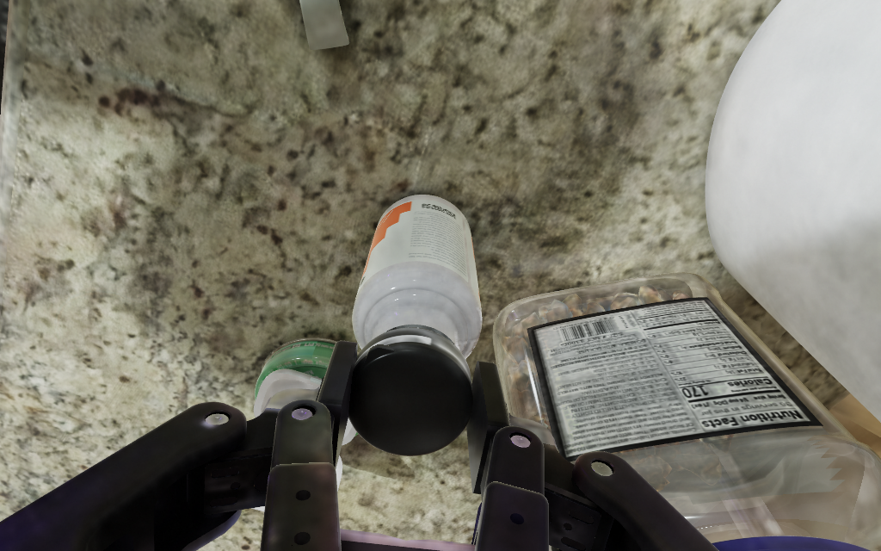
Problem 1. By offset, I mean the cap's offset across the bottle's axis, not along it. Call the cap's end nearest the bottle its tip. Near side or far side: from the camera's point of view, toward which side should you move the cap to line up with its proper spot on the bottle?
Near side
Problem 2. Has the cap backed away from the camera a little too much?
Yes
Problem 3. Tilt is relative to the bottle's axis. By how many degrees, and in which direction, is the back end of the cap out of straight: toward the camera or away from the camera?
9°, toward the camera
